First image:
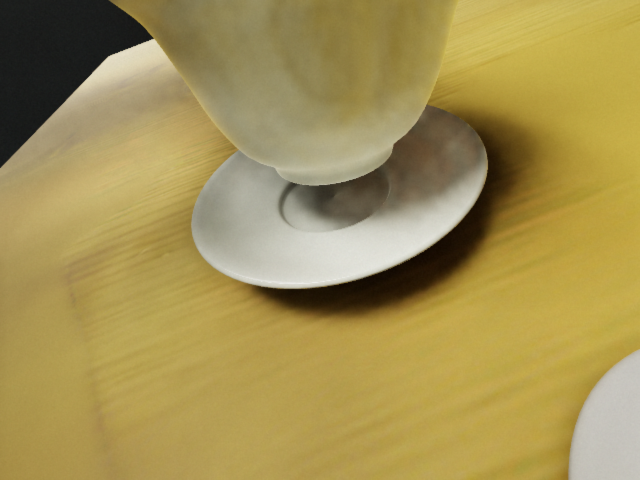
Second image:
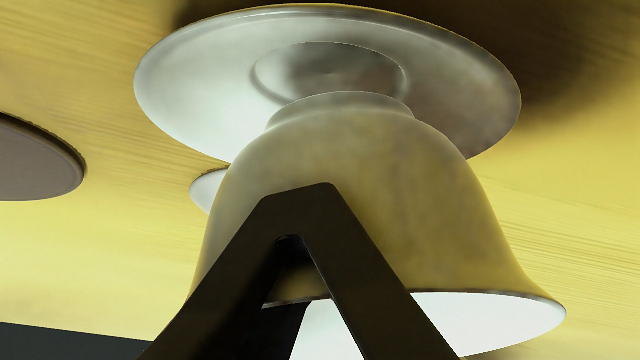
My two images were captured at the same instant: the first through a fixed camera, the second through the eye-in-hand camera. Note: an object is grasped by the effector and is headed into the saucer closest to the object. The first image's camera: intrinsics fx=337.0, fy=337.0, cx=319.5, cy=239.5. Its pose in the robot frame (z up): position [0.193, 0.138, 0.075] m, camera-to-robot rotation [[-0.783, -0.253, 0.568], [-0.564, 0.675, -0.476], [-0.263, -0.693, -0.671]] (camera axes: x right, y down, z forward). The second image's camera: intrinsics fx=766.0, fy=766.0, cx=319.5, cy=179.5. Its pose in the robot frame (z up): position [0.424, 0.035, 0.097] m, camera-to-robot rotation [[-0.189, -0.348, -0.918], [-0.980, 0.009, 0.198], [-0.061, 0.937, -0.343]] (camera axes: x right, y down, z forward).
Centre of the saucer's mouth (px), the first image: (327, 168)
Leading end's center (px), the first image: (333, 156)
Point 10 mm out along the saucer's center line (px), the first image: (318, 140)
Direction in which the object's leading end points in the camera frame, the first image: [0.19, 0.78, 0.59]
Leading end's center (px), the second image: (338, 126)
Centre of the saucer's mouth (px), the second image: (326, 114)
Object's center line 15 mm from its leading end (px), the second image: (344, 183)
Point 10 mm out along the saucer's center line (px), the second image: (323, 152)
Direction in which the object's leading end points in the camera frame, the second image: [-0.07, -0.92, 0.38]
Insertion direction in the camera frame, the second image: [0.06, -0.94, 0.34]
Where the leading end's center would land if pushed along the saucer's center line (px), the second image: (339, 116)
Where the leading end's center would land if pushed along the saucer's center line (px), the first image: (335, 163)

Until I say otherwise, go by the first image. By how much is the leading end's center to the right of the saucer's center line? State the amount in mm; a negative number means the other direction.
3

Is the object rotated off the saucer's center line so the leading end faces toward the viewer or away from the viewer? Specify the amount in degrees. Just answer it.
Toward, 6.2°

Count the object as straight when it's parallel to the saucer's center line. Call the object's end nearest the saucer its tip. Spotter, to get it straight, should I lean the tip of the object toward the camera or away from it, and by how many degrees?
Away from the camera, 6.2°

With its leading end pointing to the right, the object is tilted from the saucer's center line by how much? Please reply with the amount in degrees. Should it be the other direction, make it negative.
-4.9

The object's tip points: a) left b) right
a

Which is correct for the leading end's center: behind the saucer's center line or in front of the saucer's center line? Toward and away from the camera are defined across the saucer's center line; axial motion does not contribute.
Behind

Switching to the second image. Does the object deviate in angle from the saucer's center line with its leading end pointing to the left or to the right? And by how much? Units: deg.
Left, 7.6°

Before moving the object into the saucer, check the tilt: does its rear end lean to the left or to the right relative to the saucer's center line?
Right
